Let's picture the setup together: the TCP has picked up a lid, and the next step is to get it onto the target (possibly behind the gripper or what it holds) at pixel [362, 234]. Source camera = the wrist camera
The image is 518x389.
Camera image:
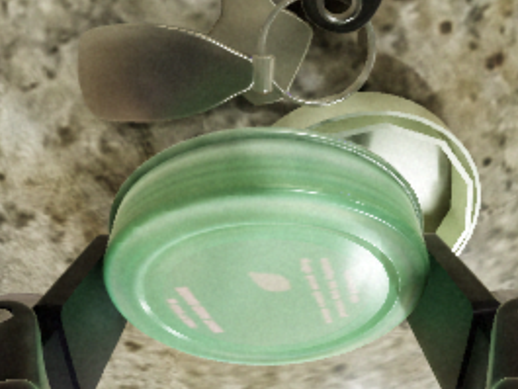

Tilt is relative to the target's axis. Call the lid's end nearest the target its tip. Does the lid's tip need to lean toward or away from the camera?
It needs to lean away from the camera.
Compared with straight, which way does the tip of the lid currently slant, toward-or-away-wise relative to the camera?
Toward the camera
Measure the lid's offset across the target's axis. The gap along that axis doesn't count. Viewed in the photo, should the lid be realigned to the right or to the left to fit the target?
Right
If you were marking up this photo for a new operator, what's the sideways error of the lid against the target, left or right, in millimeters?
Left, 23.8 mm
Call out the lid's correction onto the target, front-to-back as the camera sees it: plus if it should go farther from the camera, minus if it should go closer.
+8.3 mm
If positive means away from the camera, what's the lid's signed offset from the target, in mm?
-8.3 mm
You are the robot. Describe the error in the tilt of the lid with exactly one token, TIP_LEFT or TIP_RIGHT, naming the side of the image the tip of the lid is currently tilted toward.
TIP_RIGHT
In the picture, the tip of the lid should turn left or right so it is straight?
left
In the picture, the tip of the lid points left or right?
right
